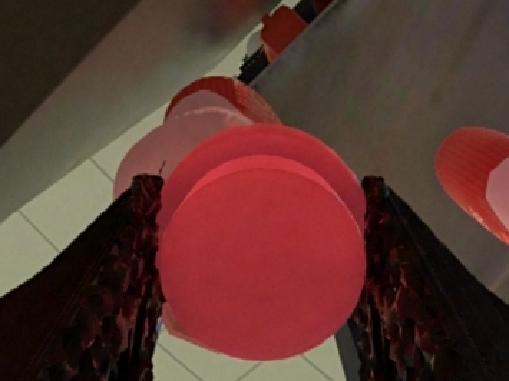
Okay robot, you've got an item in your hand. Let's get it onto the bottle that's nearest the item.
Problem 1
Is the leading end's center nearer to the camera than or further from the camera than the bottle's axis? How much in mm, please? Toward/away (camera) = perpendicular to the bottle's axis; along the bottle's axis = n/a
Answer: Nearer, 19.2 mm

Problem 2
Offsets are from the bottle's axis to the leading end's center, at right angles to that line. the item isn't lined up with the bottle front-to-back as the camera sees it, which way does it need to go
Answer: back, away from the camera

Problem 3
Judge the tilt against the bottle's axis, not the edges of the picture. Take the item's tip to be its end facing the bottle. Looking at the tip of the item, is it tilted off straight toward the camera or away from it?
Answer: Away

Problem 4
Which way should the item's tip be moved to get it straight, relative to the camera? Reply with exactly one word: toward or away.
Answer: toward

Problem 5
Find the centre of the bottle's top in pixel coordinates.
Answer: x=220, y=291

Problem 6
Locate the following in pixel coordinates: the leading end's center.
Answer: x=261, y=225

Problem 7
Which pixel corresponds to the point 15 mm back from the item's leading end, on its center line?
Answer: x=262, y=248

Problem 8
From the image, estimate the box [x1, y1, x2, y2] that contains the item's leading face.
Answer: [159, 123, 363, 320]

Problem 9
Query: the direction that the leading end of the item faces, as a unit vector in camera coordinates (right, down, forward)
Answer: [0.03, 0.05, 1.00]

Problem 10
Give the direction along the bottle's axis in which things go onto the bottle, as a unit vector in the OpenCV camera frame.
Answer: [0.02, -0.04, 1.00]

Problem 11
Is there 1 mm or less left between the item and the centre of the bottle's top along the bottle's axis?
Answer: No

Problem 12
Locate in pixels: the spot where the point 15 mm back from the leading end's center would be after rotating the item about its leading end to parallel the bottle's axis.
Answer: x=263, y=255

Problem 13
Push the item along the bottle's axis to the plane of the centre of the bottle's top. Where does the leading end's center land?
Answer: x=260, y=205
